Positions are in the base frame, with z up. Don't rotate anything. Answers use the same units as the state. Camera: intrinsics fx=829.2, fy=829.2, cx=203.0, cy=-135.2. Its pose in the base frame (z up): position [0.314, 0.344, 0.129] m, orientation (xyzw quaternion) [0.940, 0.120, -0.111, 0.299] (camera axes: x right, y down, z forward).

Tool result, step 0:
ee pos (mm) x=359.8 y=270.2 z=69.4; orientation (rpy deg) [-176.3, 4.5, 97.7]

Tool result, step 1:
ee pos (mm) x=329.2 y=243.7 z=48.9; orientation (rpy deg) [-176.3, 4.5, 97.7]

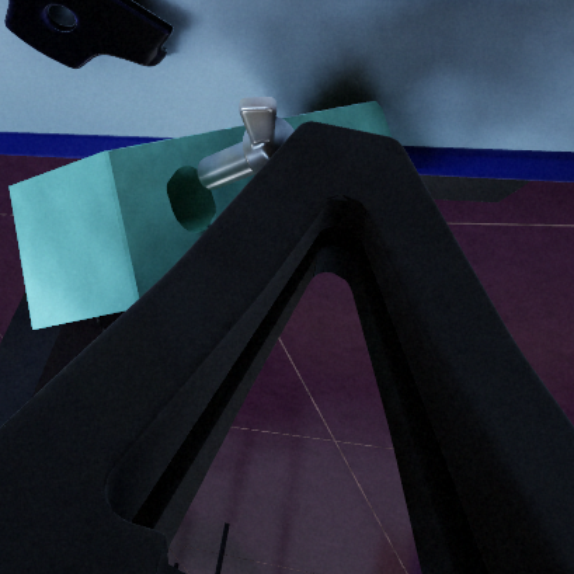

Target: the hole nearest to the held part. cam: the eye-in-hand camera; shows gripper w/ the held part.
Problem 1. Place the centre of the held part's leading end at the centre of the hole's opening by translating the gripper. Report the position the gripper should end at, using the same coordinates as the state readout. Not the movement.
x=328.0 y=238.7 z=50.4
